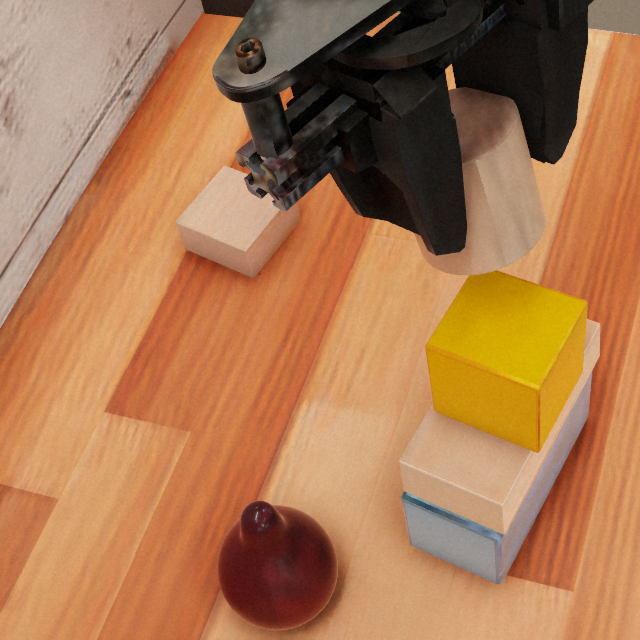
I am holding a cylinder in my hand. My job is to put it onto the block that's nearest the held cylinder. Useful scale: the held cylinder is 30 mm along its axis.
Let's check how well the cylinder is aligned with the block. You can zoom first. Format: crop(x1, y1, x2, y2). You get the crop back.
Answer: crop(300, 90, 640, 430)
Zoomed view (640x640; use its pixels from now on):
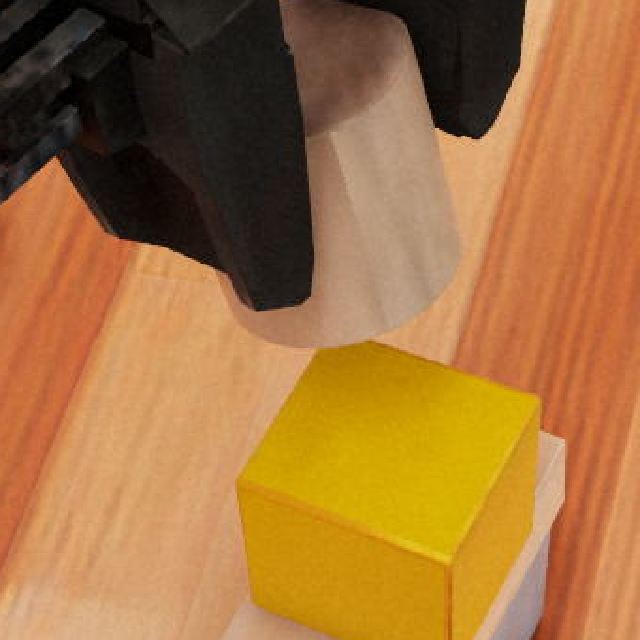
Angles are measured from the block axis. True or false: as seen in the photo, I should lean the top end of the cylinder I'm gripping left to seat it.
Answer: False
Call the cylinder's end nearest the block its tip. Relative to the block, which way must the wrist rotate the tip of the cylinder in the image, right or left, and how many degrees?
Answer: Left, 11 degrees
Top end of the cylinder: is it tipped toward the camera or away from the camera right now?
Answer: away
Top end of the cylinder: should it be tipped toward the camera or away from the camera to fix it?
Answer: toward
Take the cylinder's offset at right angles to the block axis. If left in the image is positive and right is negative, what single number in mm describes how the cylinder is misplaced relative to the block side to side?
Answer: +5 mm
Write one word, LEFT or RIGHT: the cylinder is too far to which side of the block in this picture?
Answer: LEFT
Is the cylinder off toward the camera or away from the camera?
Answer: away from the camera
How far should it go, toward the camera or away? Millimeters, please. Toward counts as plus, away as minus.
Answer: +11 mm
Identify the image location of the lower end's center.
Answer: [343, 268]
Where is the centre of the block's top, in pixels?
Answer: [388, 438]
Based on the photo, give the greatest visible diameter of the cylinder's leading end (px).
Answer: 245
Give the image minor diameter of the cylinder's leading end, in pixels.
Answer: 151
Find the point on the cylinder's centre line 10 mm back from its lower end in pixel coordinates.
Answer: [323, 205]
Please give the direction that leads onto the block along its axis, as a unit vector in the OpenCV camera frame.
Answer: [0.14, 0.60, 0.79]
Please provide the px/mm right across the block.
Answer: 8.1
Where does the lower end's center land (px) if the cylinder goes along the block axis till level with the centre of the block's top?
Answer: [348, 369]
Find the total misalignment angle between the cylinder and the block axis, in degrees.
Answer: 14
